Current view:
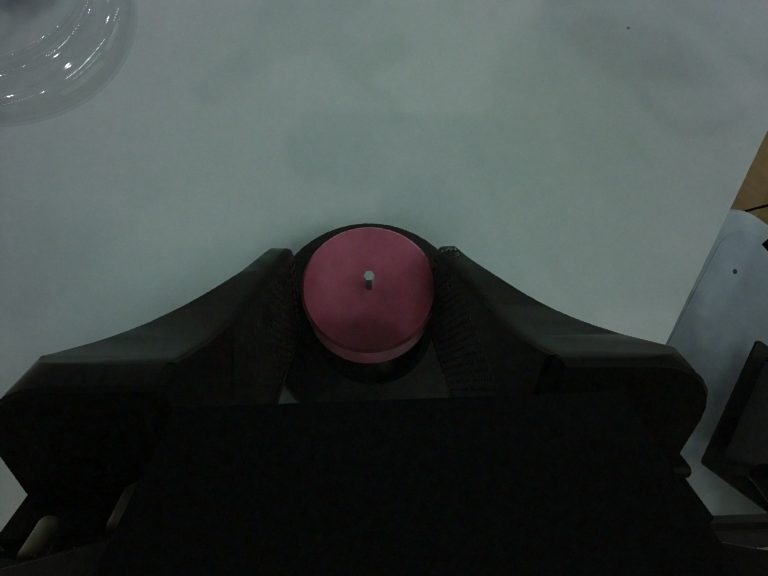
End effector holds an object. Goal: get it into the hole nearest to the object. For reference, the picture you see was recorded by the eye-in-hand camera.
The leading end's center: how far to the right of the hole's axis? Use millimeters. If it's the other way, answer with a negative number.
-2.6

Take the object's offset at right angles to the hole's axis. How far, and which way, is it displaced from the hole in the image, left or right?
2.6 mm left

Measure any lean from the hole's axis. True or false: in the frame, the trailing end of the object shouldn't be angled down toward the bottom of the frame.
False

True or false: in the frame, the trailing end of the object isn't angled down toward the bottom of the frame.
True

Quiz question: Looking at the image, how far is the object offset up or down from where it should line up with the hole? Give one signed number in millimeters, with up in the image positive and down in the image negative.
+5.0 mm

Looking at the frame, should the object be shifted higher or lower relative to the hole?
Lower
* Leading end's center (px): [369, 303]
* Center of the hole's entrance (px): [374, 323]
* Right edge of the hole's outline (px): [432, 324]
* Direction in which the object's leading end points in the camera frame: [-0.02, 0.38, 0.93]
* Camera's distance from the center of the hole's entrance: 13.5 cm

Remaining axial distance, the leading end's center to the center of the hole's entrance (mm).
Can't tell exactly from nearly end-on: probably 3 to 18 mm. A side view would settle it.
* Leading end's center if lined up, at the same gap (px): [378, 320]
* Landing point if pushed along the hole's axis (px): [366, 307]
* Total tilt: 14 degrees
